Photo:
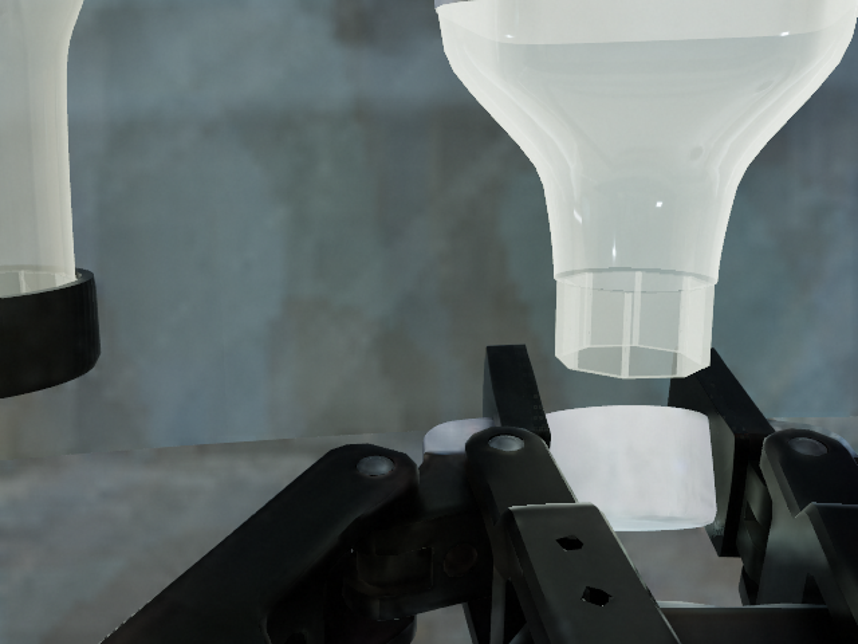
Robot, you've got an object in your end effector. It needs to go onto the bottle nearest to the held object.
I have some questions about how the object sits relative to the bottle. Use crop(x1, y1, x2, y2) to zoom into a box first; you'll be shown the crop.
crop(500, 290, 770, 560)
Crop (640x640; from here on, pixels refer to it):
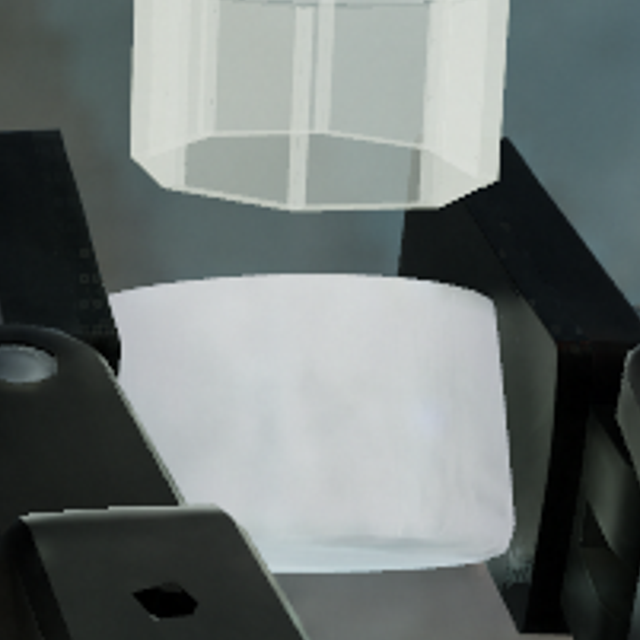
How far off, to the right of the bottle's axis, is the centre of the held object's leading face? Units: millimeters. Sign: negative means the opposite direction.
-2
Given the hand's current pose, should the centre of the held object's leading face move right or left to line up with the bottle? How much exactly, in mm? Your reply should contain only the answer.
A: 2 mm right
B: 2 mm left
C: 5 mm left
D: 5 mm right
A
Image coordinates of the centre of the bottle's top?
(309, 167)
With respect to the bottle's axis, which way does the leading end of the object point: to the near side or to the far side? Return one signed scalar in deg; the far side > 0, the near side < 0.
28
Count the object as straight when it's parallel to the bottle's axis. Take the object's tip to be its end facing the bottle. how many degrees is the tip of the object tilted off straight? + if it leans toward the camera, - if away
-28°
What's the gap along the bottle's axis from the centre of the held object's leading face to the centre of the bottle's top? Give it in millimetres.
11 mm
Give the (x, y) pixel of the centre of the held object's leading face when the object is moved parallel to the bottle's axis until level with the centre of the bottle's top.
(282, 164)
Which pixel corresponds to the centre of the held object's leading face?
(275, 317)
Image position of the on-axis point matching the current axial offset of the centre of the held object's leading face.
(302, 321)
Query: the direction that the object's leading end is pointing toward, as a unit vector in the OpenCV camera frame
[0.01, -0.96, 0.29]
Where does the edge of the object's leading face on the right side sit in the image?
(496, 311)
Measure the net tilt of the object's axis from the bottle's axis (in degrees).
28
